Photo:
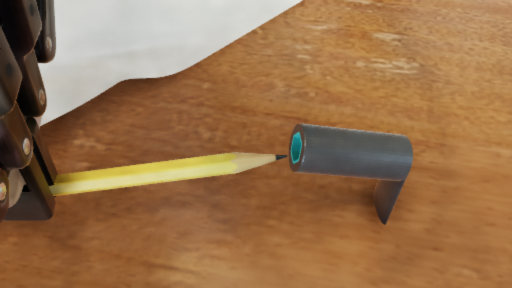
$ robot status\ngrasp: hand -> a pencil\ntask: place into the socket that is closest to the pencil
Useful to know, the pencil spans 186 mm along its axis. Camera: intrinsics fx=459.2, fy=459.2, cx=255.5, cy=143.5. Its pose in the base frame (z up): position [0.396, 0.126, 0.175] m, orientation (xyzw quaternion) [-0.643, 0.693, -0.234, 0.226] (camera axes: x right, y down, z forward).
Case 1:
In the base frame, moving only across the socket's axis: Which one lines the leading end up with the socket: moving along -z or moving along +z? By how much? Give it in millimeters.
+z, 1.6 mm
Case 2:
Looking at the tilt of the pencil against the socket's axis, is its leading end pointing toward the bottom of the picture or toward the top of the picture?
up
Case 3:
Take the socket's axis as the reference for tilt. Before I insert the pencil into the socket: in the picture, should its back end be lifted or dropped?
Lifted
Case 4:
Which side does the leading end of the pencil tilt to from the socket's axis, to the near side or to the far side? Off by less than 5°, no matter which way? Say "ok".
near side
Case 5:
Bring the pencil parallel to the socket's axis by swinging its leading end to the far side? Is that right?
yes
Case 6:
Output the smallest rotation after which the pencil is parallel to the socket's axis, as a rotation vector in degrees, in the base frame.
[20, 0, 0]
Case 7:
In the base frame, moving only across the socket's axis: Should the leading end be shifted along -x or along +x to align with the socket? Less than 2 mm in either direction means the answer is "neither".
+x
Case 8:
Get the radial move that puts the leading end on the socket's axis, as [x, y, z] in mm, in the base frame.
[2.7, -0.4, 1.6]
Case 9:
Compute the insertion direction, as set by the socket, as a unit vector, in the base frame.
[0.00, -0.97, -0.25]
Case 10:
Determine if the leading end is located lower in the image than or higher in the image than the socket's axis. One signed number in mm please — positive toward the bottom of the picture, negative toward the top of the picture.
3.1
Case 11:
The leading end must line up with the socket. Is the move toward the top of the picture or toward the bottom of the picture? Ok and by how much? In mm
up, 3.1 mm
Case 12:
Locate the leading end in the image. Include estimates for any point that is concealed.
(287, 156)
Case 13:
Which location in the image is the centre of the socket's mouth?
(296, 147)
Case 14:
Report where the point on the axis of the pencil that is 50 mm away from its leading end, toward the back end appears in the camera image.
(148, 173)
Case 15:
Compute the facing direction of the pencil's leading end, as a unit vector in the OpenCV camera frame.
[0.99, -0.13, -0.04]
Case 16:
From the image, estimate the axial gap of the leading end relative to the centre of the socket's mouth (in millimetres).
2.9 mm
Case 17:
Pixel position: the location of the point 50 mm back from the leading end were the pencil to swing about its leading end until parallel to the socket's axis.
(141, 142)
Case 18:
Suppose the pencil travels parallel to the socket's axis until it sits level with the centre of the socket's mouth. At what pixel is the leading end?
(295, 156)
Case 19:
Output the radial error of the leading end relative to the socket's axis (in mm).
3.1 mm
